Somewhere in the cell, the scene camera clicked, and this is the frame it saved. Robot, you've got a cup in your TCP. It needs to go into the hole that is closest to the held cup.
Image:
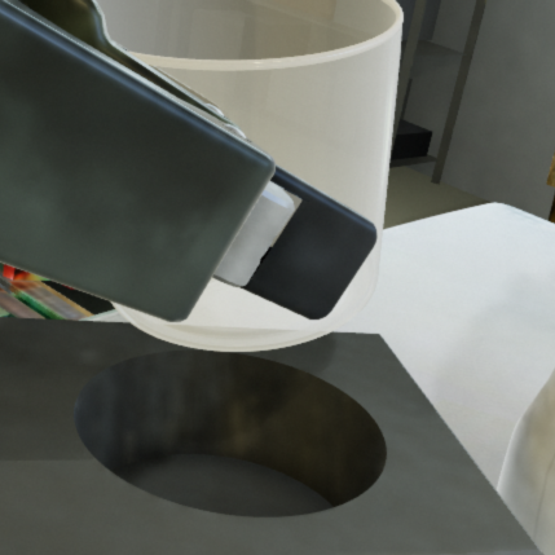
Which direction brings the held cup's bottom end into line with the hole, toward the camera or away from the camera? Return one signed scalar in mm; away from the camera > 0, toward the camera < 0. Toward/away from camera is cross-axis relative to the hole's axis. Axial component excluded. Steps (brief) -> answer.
Lower end at [243, 285], hole at [234, 423]
Gap along the axis ≈ 19.1 mm
Pushed straight in, it lands at [230, 360]
Its miss has a component of 60.7 px away from the camera
Scale that way ≈ 2.17 px/mm
Offset = 60.7 / 2.17 = 28.0 mm
Final answer: -28.0
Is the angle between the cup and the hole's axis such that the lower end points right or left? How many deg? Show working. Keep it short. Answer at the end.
Lower end at [243, 285]
50 mm back along its center line: [233, 59]
If it were straight, that would be at [281, 56]
The difference has a component of 46.3 px left
At about 5.14 px/mm, that's 46.3 / 5.14 = 9.0 mm
Its back end leans asin(9.0 / 50) = 10° that way, so its lower end points right
Final answer: right, 10°
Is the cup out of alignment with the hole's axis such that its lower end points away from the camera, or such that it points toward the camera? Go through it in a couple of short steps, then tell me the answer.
If it were straight, the cup would be seen about 67° from end-on
It's seen about 60° from end-on
Its back end leans 67 - 60 = 7° toward the camera, so its lower end points away from the camera
Final answer: away
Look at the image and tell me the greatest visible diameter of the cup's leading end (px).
260 px
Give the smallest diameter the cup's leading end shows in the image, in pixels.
129 px
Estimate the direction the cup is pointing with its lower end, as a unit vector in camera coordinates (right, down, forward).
[-0.03, 0.80, 0.60]
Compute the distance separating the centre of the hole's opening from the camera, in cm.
21.0 cm
